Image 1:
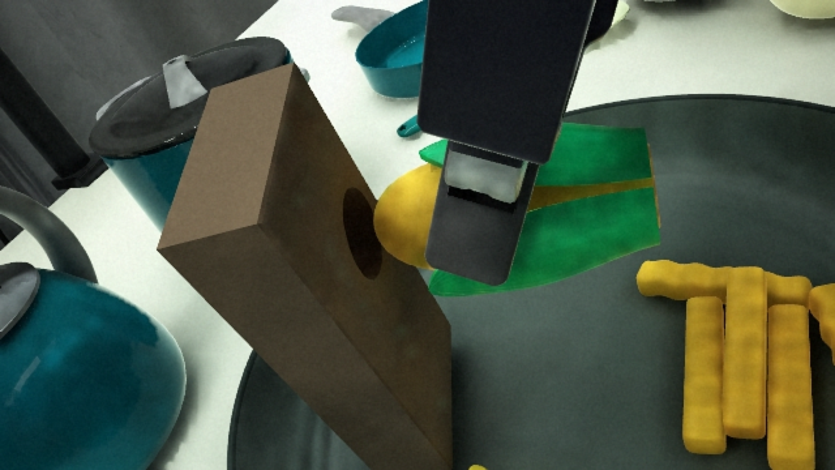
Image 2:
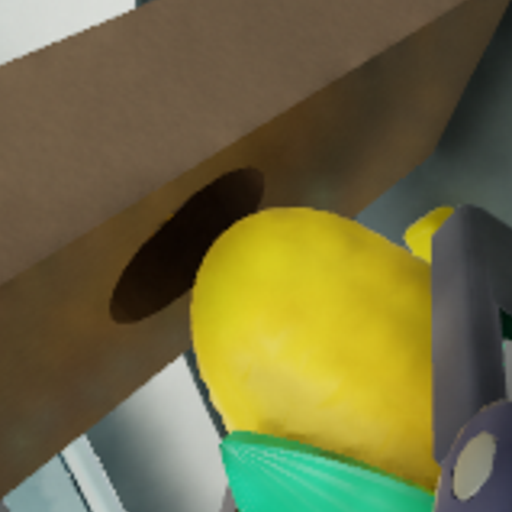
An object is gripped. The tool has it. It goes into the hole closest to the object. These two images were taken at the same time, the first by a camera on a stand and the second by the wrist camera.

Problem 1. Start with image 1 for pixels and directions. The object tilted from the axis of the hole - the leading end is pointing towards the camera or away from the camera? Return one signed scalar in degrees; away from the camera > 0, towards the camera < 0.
+1
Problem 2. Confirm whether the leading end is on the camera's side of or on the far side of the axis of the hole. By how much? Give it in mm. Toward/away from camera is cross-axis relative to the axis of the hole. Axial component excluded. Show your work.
Image 1: leading end at x=376, y=226, hole at x=363, y=233
Image 2: leading end at x=222, y=238, hole at x=192, y=245
Let g be the gap along the axis, d the offset away from image 1's camera, and s the offset downward in image 1
s ≈ -0.9 mm
In image 1 it looks 4.2 mm out along the axis: 0.94 g + 0.34 d = 4.2
In image 2 it looks 3.4 mm across the axis (right is positive): 0.97 d + 0.26 s = 3.4
Solving: g = 3.1 mm, d = 3.7 mm
So: Far side, 3.7 mm
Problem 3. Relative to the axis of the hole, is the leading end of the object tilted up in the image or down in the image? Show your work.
Leading end at x=376, y=226
50 mm back along its center line: x=546, y=196
If it were straight, that would be at x=545, y=185
The difference has a component of 10.6 px down in the image
At about 3.68 px/mm, that's 10.6 / 3.68 = 2.9 mm
Its rear end leans asin(2.9 / 50) = 3° that way, so its leading end points up in the image
So: Up
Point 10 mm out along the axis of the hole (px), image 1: x=395, y=225
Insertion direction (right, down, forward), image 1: [-0.94, 0.22, 0.28]
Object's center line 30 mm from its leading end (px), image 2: x=384, y=404
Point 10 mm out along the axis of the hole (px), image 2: x=241, y=296
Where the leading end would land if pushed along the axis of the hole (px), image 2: x=207, y=223
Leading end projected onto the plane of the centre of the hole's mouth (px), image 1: x=366, y=229
